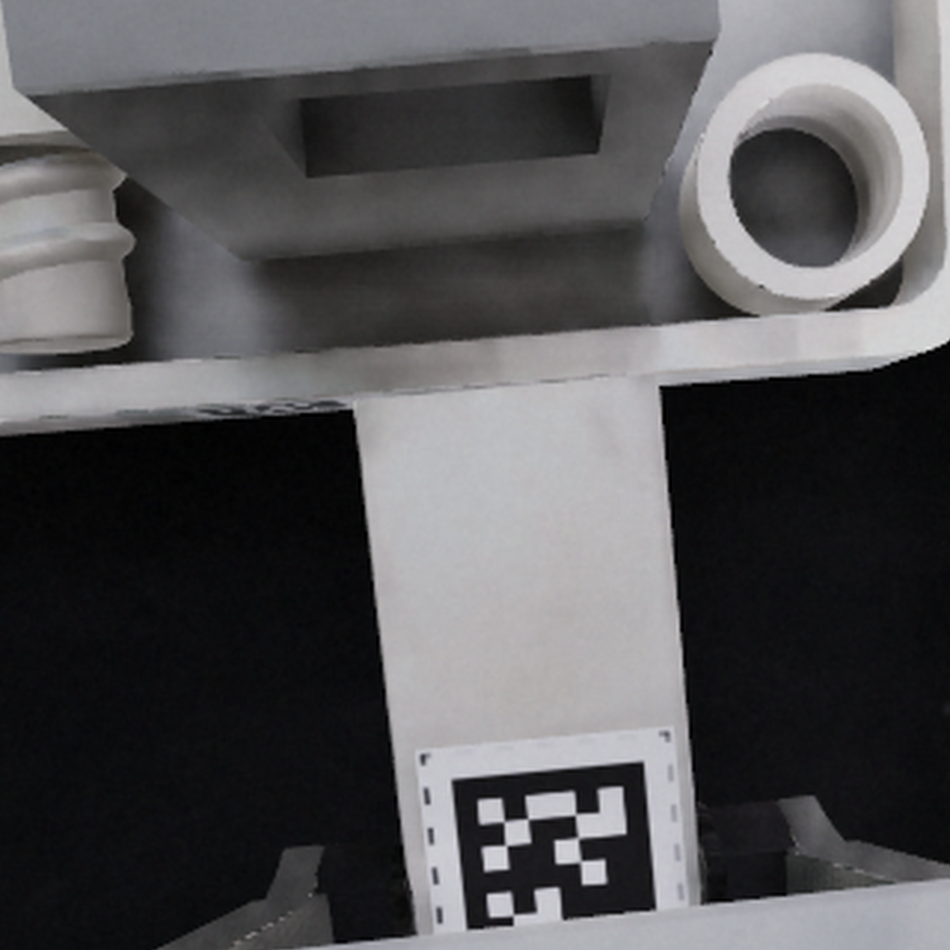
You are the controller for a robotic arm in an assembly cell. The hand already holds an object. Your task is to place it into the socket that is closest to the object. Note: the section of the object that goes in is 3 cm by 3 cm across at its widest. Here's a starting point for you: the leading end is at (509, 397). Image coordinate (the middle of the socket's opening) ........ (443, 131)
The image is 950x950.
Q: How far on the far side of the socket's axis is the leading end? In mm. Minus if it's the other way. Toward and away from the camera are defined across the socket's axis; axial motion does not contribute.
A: -2
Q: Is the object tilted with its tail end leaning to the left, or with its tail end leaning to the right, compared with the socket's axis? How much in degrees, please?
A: 0.1° right
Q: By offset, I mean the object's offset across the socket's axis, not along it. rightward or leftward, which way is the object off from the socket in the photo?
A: rightward
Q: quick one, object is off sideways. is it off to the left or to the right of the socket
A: to the right
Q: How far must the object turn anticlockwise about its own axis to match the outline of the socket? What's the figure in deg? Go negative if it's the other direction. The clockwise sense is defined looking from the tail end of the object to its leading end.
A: 0.1
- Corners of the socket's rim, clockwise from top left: (249, 102), (612, 73), (598, 153), (306, 178)
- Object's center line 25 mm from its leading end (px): (532, 628)
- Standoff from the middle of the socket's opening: 28 mm
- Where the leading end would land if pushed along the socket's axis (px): (482, 123)
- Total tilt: 0.9°
